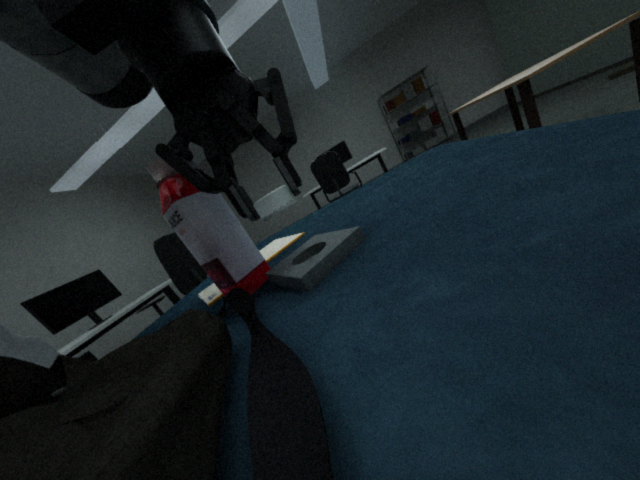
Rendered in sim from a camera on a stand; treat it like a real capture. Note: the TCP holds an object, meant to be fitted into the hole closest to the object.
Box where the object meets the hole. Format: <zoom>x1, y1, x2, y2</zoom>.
<zoom>250, 180, 360, 290</zoom>
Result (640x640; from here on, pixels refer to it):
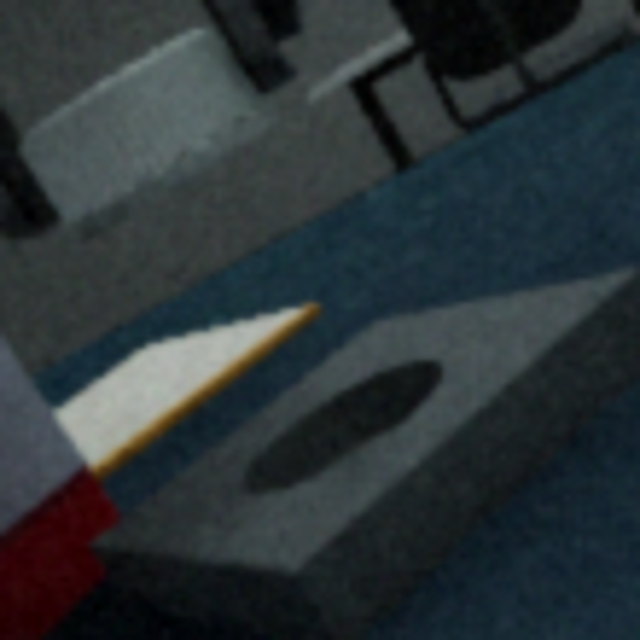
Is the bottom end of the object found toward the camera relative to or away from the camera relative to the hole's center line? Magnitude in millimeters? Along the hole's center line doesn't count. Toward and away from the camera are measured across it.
Can't tell exactly from this view: probably between 19.0 mm toward and 1.0 mm toward. A closer look or another angle would help.
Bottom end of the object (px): (180, 182)
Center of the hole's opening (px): (341, 424)
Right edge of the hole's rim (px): (441, 361)
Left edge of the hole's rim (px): (240, 487)
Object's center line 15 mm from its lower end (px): (131, 106)
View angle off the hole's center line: 75 deg
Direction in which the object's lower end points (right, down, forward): [0.51, 0.83, 0.23]
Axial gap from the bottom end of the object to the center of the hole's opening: 53.9 mm
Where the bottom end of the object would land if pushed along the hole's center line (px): (339, 437)
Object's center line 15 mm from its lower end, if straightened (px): (132, 106)
